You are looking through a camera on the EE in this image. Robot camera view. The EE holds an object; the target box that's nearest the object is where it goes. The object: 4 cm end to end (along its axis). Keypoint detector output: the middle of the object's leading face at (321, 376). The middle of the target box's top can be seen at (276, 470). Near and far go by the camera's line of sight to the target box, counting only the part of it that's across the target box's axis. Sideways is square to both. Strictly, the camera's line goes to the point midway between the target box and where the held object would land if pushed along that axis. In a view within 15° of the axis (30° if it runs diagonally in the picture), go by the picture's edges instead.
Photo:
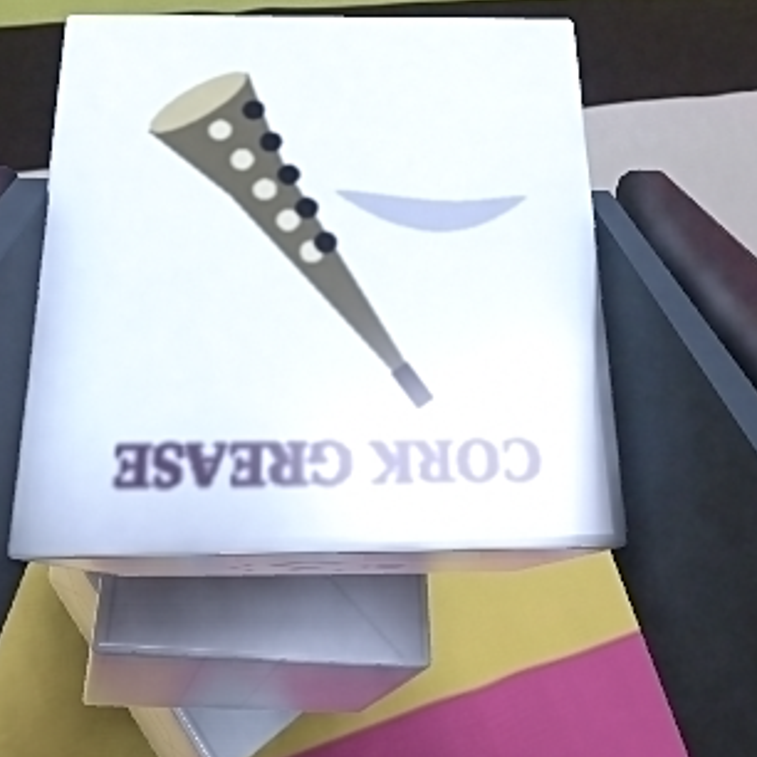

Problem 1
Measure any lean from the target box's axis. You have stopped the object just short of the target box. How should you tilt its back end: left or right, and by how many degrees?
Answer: Right, 6°
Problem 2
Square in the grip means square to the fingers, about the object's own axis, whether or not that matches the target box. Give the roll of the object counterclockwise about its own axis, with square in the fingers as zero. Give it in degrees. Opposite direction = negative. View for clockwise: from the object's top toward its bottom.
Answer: 0
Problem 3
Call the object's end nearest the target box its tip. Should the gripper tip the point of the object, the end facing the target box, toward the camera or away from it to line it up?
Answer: Toward the camera
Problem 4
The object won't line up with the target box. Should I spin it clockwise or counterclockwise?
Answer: Spin it 2° clockwise.
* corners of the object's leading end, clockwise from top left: (147, 204), (492, 205), (519, 572), (119, 577)
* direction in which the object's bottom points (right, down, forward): [-0.04, 0.40, 0.92]
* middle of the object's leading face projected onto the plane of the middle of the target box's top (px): (271, 469)
